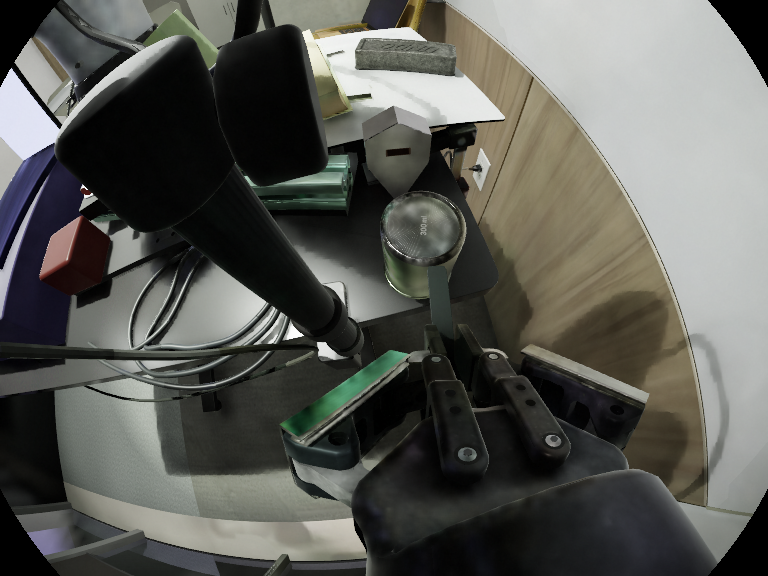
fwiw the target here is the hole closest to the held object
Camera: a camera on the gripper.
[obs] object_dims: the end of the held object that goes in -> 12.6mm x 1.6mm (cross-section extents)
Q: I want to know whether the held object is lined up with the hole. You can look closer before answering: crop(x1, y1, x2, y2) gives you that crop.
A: crop(330, 110, 640, 420)
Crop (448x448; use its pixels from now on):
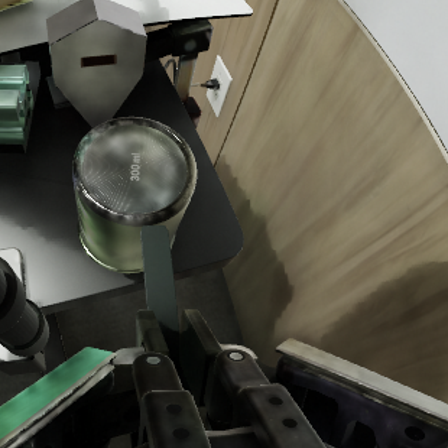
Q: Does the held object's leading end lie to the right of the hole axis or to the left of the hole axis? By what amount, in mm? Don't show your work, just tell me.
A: right, 9.5 mm
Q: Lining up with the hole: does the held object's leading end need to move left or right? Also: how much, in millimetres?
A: left, 9.5 mm
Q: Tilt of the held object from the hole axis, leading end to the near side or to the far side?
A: near side
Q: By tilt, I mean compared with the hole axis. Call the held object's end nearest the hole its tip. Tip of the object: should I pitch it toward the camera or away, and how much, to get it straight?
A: Away, 2°
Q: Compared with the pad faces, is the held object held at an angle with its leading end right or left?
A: left
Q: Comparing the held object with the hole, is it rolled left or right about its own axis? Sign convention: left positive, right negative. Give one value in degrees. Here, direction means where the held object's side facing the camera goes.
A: -2
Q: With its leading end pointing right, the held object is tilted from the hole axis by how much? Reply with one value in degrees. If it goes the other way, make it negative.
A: 5
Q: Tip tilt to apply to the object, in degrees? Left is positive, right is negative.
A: +5°
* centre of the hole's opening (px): [98, 60]
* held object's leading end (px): [153, 225]
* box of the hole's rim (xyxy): [82, 54, 114, 66]
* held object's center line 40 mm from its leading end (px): [161, 315]
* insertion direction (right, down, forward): [-0.11, -0.92, 0.37]
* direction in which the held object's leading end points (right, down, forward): [-0.03, -0.95, 0.31]
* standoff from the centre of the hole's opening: 106.7 mm
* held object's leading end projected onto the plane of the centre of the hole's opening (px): [115, 58]
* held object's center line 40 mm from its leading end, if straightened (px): [170, 313]
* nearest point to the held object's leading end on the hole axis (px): [132, 228]
